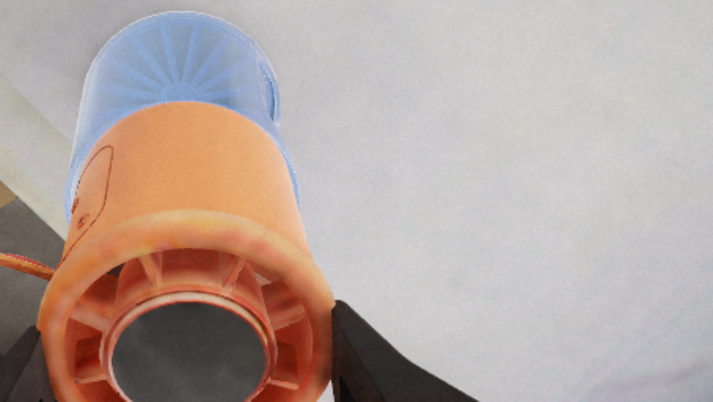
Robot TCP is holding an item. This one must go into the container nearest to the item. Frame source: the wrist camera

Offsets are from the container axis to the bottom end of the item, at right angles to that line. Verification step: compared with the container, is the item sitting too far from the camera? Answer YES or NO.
NO
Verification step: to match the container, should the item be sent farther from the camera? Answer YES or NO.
YES
